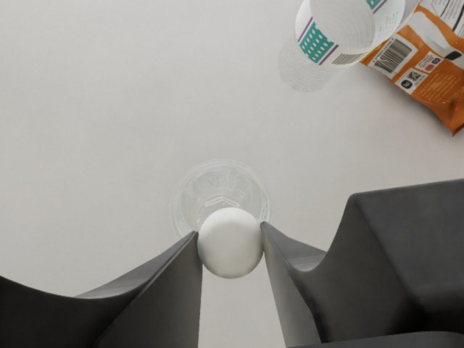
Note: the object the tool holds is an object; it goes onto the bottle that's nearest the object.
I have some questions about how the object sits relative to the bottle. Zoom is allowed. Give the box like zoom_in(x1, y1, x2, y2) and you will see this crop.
zoom_in(150, 160, 280, 290)
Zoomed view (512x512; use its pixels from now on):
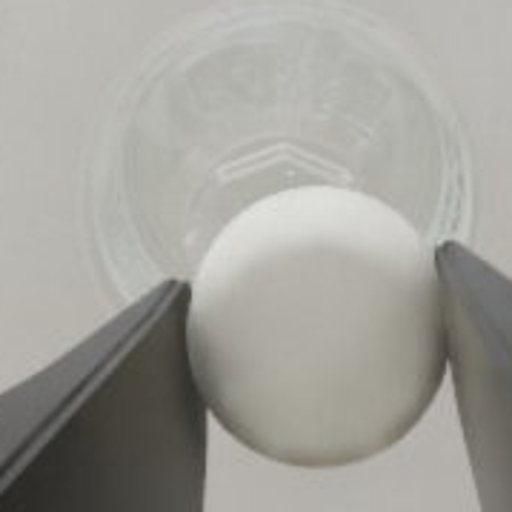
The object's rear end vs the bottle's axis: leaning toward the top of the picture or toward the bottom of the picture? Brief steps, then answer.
Leading end at (319, 310)
10 mm back along its center line: (317, 339)
If it were straight, that would be at (321, 331)
The difference has a component of 8.1 px toward the bottom of the picture
At about 9.51 px/mm, that's 8.1 / 9.51 = 0.9 mm
Its rear end leans asin(0.9 / 10) = 5° that way, so its leading end points toward the top of the picture
Answer: Down
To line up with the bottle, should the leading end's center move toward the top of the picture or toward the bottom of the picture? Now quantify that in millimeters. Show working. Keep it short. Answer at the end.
Leading end at (319, 310), bottle at (282, 246)
Gap along the axis ≈ 8.4 mm
Pushed straight on, it lands at (317, 295)
Its miss has a component of 49.1 px toward the bottom of the picture
Scale that way ≈ 8.36 px/mm
Offset = 49.1 / 8.36 = 5.9 mm
Answer: Up, 5.9 mm
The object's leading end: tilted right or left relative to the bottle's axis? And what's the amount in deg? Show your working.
Leading end at (319, 310)
10 mm back along its center line: (317, 339)
If it were straight, that would be at (321, 331)
The difference has a component of 4.1 px left
At about 9.55 px/mm, that's 4.1 / 9.55 = 0.4 mm
Its rear end leans asin(0.4 / 10) = 2° that way, so its leading end points right
Answer: Right, 2 degrees
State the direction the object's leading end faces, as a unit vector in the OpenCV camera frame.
[0.02, -0.10, 0.99]
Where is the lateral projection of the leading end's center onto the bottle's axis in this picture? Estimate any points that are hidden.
(281, 258)
